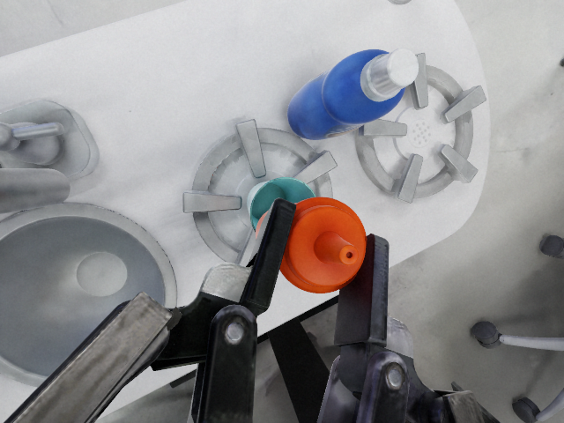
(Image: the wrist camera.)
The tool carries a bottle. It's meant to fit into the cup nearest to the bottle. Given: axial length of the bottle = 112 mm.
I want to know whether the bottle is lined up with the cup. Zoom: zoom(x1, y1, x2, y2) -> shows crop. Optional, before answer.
zoom(180, 140, 420, 380)
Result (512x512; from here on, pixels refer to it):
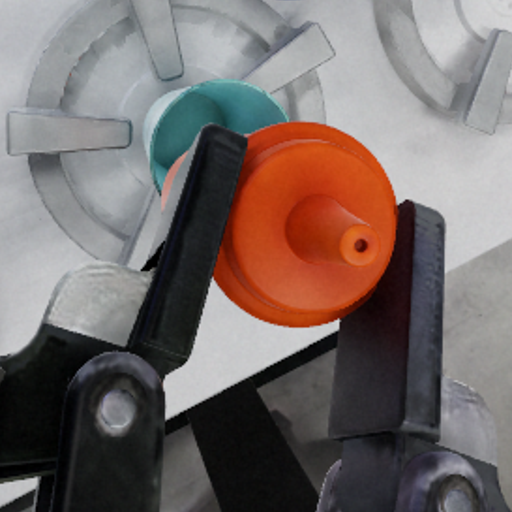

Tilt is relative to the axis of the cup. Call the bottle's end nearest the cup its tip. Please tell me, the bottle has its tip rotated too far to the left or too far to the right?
Too far to the right.

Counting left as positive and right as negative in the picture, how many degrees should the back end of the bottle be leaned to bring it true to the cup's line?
-3.6°

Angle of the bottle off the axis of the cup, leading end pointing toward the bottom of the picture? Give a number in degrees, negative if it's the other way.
9.4

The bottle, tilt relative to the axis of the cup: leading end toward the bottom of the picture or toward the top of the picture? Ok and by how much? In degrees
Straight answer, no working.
down, 9.4°

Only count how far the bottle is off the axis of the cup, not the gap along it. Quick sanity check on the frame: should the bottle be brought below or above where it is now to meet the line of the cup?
Above
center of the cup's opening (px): (225, 155)
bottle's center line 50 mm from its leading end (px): (255, 210)
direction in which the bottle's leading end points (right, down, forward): [-0.17, 0.02, 0.99]
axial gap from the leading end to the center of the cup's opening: 9.0 mm
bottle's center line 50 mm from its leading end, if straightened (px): (269, 245)
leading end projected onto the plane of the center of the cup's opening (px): (211, 193)
